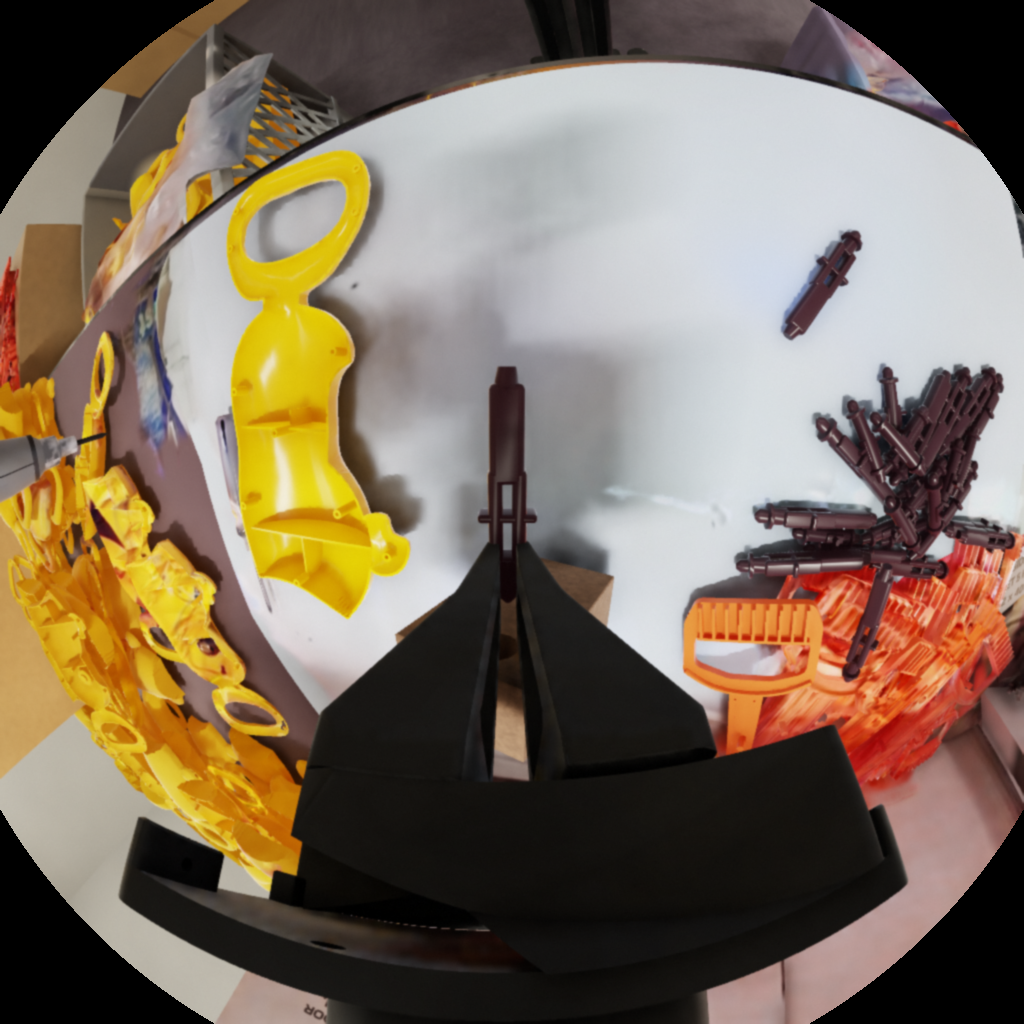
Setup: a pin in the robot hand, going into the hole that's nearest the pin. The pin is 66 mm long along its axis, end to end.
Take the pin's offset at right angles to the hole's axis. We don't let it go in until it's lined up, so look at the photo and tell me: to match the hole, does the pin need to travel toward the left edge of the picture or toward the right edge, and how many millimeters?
Toward the left edge, 2.9 mm

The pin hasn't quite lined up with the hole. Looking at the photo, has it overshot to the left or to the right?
It has overshot to the right.

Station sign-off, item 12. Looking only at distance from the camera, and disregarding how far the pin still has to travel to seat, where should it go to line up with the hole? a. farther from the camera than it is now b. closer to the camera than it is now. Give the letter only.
b

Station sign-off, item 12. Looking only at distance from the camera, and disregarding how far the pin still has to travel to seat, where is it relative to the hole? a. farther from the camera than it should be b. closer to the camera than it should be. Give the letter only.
a
